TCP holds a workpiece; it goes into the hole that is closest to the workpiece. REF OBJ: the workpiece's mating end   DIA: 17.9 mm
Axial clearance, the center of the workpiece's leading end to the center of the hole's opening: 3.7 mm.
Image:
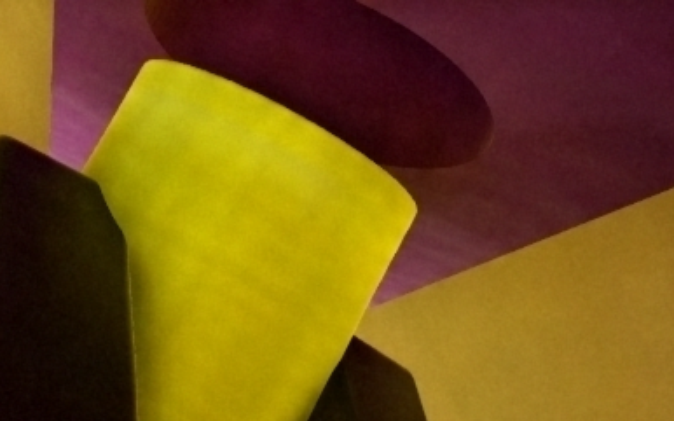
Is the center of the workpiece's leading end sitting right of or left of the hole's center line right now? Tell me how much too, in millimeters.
0 mm
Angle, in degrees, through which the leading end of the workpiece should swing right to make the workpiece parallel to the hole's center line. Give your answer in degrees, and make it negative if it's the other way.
-5
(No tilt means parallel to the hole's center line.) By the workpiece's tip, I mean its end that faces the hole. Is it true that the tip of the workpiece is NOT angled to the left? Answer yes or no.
yes
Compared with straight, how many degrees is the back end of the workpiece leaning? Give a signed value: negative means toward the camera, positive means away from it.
+9°
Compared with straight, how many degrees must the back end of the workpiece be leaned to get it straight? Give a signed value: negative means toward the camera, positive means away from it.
-9°
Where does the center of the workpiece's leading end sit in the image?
[279, 138]
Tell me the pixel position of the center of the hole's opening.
[313, 77]
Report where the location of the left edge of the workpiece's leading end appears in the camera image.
[144, 65]
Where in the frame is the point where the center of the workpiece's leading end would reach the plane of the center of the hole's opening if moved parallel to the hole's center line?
[307, 76]
